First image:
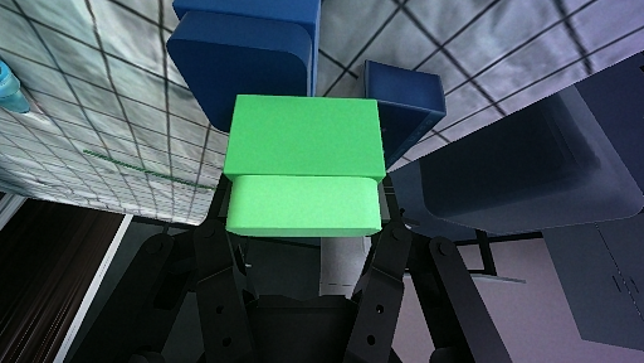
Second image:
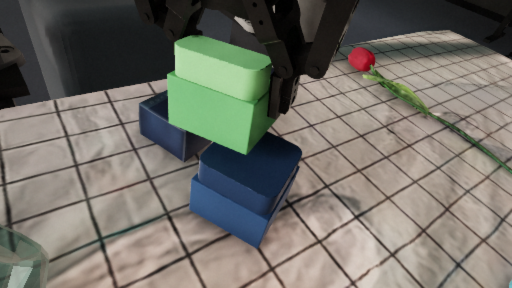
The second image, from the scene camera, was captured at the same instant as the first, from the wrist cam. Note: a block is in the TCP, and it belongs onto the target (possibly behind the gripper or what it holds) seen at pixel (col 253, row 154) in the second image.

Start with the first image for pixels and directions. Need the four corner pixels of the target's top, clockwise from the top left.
(154, 34), (308, 53), (307, 142), (215, 132)
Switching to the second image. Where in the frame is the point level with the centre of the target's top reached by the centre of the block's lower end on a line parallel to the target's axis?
(227, 125)
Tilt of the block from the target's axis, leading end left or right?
Right
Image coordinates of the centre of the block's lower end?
(228, 119)
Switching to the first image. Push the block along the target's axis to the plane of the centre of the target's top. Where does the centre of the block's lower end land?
(309, 127)
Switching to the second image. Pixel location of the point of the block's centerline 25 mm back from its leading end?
(231, 89)
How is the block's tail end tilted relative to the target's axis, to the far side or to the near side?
Far side
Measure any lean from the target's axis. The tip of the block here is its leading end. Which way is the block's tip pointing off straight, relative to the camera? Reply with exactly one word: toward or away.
toward
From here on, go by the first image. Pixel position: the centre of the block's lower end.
(308, 136)
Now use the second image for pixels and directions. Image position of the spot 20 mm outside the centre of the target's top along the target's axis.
(259, 133)
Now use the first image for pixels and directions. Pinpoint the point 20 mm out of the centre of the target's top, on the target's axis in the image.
(241, 132)
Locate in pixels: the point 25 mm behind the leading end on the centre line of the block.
(307, 175)
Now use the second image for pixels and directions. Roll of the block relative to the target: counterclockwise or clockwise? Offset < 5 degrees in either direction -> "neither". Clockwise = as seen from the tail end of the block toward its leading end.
neither
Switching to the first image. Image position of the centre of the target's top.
(250, 102)
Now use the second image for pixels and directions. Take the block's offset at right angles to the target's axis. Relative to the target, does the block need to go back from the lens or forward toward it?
Forward toward the lens, 25 mm.
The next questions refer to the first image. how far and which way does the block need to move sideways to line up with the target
34 mm left
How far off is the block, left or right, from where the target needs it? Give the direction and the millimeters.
34 mm right
